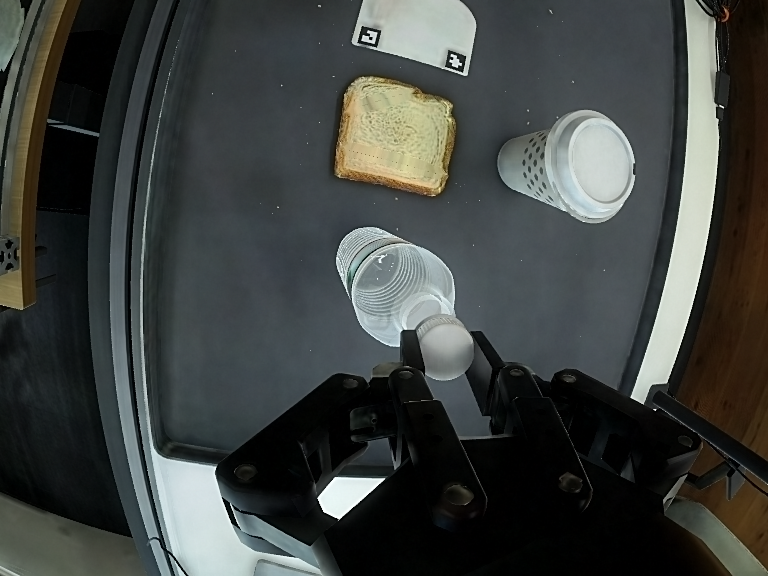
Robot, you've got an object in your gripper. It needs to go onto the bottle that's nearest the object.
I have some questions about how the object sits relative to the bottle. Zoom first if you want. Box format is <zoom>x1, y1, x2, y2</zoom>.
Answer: <zoom>360, 260, 480, 380</zoom>
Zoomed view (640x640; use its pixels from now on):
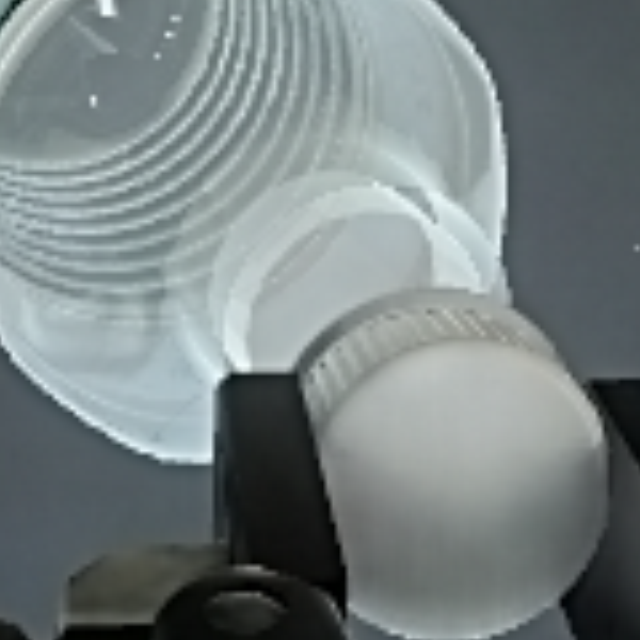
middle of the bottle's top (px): (367, 332)
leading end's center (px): (423, 440)
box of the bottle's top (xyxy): [243, 210, 486, 449]
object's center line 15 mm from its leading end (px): (457, 492)
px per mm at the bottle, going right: 11.0
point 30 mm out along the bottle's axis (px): (486, 462)
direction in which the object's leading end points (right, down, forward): [-0.04, -0.14, 0.99]
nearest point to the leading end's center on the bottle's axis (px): (389, 356)
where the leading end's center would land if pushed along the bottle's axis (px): (401, 414)

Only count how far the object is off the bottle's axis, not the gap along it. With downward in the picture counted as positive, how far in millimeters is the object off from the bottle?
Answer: +8.0 mm

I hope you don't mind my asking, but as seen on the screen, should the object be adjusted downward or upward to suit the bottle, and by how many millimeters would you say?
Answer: Upward, 8.0 mm

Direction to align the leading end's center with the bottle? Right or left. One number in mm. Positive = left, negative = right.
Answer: 3.5

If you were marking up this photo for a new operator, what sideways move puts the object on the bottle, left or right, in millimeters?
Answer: Left, 3.5 mm

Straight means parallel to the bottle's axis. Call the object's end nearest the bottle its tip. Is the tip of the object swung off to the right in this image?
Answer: Yes.

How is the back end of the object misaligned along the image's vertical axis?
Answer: Tilted up

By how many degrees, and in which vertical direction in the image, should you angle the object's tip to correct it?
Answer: 5.9° up
